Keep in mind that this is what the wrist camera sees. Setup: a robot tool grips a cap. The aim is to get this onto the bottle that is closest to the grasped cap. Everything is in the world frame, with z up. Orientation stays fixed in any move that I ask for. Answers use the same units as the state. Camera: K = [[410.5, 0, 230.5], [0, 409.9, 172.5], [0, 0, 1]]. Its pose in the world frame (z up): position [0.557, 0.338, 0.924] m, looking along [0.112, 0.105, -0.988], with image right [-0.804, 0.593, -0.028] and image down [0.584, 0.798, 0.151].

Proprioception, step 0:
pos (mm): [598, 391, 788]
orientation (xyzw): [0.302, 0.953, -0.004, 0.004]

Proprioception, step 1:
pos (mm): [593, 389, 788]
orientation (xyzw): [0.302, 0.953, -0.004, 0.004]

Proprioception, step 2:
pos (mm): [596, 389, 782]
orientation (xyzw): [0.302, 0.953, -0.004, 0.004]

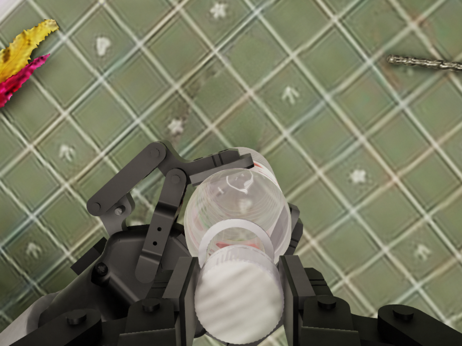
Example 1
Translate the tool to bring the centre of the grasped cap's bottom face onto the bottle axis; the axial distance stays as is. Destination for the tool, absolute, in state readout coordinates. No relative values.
[596, 386, 782]
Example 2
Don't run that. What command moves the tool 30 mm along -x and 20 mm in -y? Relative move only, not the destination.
[-30, -20, 0]
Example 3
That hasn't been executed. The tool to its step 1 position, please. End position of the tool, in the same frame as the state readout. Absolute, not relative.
[593, 389, 788]
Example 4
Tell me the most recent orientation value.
[0.302, 0.953, -0.004, 0.004]
